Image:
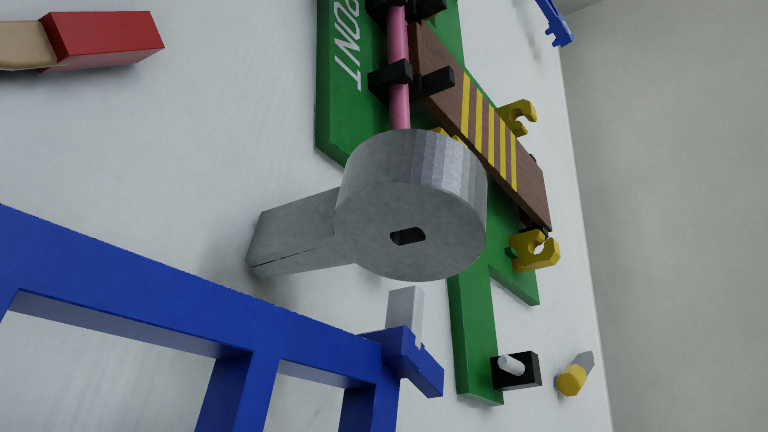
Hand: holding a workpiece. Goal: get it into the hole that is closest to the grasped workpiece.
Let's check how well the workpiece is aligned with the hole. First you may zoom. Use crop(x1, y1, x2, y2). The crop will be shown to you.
crop(260, 162, 530, 432)
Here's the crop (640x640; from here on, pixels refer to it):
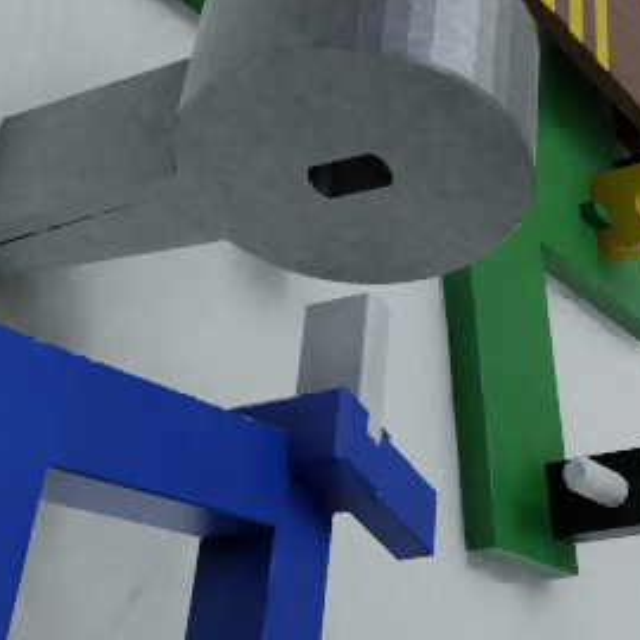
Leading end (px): x=348, y=310
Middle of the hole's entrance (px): x=350, y=176
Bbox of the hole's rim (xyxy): [307, 153, 392, 198]
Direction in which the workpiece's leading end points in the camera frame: [0.11, -0.76, 0.64]
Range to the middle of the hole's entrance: 20.0 cm
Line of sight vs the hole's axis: 50°
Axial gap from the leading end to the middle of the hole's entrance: 20 mm
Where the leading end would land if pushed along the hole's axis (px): x=364, y=185
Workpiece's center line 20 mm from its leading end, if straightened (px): x=329, y=452
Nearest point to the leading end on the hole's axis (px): x=332, y=300
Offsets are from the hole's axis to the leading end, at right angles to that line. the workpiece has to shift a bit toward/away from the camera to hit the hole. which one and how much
toward, 1 mm
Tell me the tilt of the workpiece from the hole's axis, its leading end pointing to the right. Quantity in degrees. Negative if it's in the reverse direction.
-1
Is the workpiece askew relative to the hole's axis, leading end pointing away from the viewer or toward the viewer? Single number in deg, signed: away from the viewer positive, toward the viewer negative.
-2
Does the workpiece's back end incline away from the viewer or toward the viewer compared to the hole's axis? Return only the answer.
Away
